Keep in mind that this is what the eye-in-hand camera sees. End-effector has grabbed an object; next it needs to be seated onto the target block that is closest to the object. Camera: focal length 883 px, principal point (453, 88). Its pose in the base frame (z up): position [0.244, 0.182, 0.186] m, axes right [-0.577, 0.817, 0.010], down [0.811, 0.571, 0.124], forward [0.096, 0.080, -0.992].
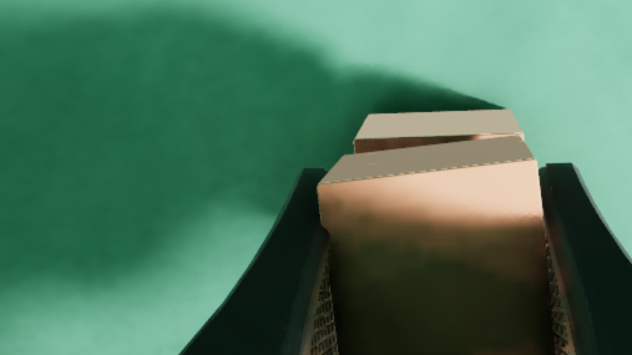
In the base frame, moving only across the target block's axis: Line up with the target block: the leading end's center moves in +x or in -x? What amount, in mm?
0.0 mm
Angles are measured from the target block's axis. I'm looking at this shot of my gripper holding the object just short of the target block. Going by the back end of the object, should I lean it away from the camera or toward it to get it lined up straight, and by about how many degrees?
Away from the camera, 3.7°
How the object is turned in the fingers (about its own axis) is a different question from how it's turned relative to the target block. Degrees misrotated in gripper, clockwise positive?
-5.5°
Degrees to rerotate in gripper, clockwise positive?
+5.5°
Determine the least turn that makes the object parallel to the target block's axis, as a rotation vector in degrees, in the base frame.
[-2, 3, 0]
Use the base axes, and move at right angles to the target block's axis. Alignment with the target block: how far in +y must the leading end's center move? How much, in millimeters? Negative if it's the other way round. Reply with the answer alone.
0.0
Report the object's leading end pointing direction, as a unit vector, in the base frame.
[0.05, 0.04, -1.00]
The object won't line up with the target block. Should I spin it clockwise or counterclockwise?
Spin it 4.6° clockwise.
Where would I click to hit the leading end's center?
(441, 229)
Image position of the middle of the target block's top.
(441, 216)
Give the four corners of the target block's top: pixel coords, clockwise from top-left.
(352, 138), (524, 131), (528, 291), (360, 298)
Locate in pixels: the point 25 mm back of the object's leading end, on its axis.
(439, 267)
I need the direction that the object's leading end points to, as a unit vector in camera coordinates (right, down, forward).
[0.00, -0.06, 1.00]
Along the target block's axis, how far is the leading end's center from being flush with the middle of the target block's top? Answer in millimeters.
8.5 mm
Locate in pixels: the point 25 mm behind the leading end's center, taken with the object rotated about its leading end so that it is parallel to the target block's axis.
(440, 278)
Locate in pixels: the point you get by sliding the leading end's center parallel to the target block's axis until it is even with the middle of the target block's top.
(441, 216)
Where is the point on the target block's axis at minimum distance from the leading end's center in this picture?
(441, 229)
